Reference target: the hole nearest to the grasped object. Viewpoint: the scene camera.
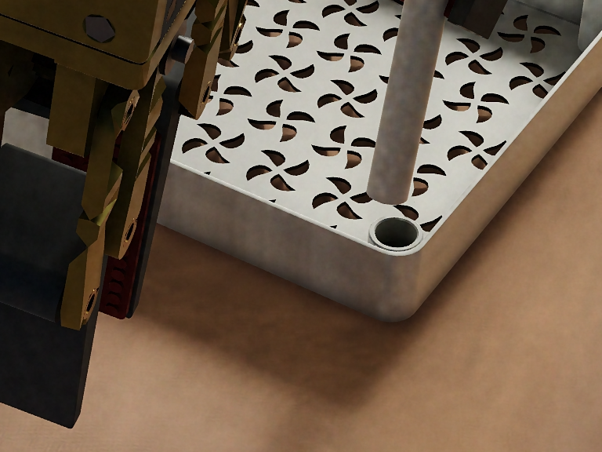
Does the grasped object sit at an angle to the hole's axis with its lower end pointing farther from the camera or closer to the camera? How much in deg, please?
14 deg closer
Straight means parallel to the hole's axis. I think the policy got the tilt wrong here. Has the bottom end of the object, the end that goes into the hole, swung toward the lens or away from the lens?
toward
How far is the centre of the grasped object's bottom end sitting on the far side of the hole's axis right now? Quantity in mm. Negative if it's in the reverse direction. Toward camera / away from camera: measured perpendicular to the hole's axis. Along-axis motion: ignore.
0.3
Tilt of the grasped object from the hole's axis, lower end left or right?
left
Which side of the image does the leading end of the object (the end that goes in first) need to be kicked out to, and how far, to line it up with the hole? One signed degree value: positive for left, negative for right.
-6°
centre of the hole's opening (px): [396, 232]
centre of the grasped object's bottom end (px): [386, 195]
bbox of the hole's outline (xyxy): [374, 218, 417, 246]
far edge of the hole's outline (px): [397, 218]
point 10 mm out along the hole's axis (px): [398, 206]
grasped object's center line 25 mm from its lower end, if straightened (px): [392, 127]
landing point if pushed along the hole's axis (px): [383, 230]
